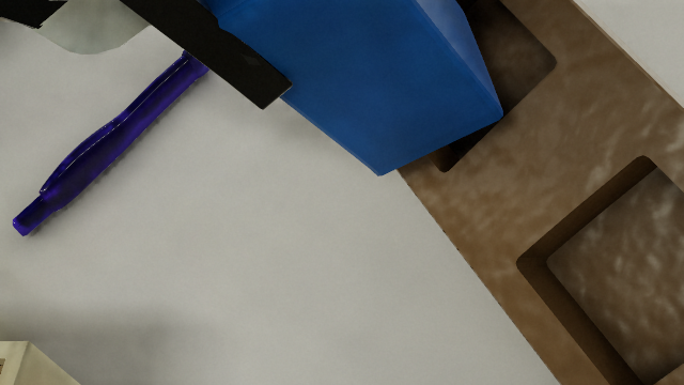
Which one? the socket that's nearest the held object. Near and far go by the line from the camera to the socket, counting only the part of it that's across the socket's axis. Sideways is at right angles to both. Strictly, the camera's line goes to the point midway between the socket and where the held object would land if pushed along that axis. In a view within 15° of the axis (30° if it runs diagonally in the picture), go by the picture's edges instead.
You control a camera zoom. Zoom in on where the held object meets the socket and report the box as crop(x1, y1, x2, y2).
crop(220, 0, 590, 370)
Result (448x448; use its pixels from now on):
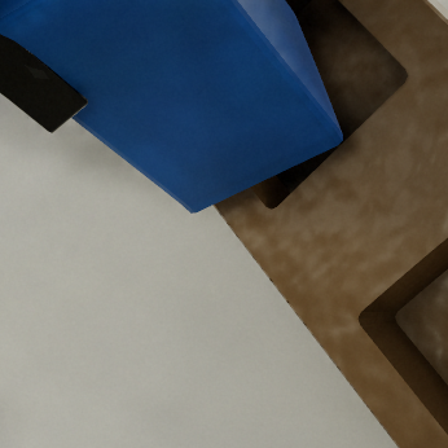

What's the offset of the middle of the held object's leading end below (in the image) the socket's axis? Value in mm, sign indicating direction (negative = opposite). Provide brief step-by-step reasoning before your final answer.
Leading end at [243, 111], socket at [280, 80]
Gap along the axis ≈ 6.8 mm
Pushed straight in, it lands at [261, 117]
Its miss has a component of 41.5 px toward the bottom of the picture
Scale that way ≈ 5.57 px/mm
Offset = 41.5 / 5.57 = 7.5 mm
Answer: 7.5

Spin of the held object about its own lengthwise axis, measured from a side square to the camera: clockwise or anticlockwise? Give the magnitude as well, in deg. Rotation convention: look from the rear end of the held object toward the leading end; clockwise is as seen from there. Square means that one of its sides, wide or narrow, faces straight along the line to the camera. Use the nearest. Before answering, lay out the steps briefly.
Across its leading end, its midline runs from [171, 148] to [319, 71]
Square to the camera, that would run from [182, 169] to [305, 51]
So it's rolled about 20° clockwise
Answer: 20 deg clockwise

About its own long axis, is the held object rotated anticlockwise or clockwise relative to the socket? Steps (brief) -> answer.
Across its leading end, its midline runs from [171, 148] to [319, 71]
Matched to the socket, that would run from [179, 165] to [309, 55]
So it's rolled about 16° clockwise
Answer: Clockwise

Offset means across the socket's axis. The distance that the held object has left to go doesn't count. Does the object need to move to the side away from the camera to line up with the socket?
No

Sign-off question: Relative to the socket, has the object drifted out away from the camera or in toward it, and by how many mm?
Out away from the camera, 0.9 mm

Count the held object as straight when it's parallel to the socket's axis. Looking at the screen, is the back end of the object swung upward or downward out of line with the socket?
upward

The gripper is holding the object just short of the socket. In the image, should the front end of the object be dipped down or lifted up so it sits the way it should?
up
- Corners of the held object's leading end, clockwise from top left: [154, 84], [294, 7], [346, 142], [190, 218]
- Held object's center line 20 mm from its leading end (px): [190, 56]
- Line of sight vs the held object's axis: 38 deg
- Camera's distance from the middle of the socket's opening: 17.6 cm
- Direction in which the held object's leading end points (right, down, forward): [0.50, 0.34, 0.79]
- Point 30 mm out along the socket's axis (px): [194, 43]
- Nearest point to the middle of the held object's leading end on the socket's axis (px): [263, 73]
